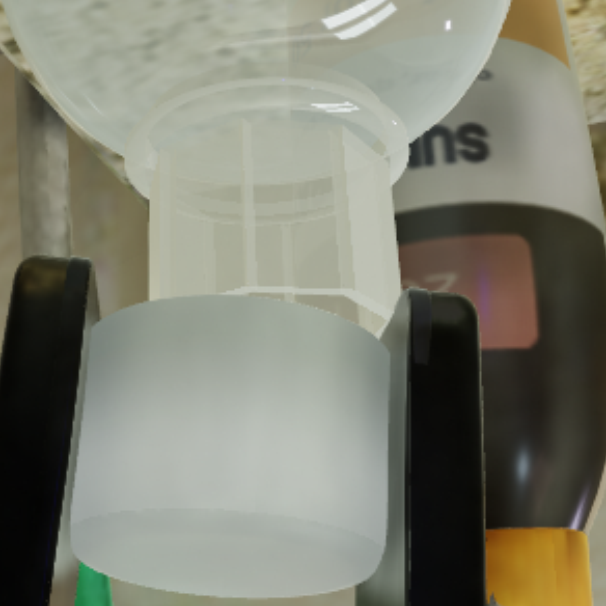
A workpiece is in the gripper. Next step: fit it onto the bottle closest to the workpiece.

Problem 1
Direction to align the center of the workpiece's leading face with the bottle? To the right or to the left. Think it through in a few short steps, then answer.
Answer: Leading end at (236,366), bottle at (275,332)
Gap along the axis ≈ 2.6 mm
Pushed straight on, it lands at (235,339)
Its miss has a component of 39.6 px to the left
Scale that way ≈ 10.84 px/mm
Offset = 39.6 / 10.84 = 3.7 mm
Answer: Right

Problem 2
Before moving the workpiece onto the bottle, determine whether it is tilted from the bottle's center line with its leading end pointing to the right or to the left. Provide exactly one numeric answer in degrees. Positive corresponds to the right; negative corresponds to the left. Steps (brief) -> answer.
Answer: Leading end at (236,366)
10 mm back along its center line: (229,468)
If it were straight, that would be at (239,471)
The difference has a component of 9.7 px to the left
At about 11.28 px/mm, that's 9.7 / 11.28 = 0.9 mm
Its rear end leans asin(0.9 / 10) = 5° that way, so its leading end points to the right
Answer: 5

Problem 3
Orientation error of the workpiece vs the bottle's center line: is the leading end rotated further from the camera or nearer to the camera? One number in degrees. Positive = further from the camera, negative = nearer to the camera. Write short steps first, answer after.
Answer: If it were straight, the workpiece would be seen about 72° from end-on
It's seen about 66° from end-on
Its rear end leans 72 - 66 = 6° nearer to the camera, so its leading end points further from the camera
Answer: 6

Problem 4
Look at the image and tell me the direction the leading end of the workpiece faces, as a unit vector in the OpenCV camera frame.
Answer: [0.05, -0.83, 0.56]
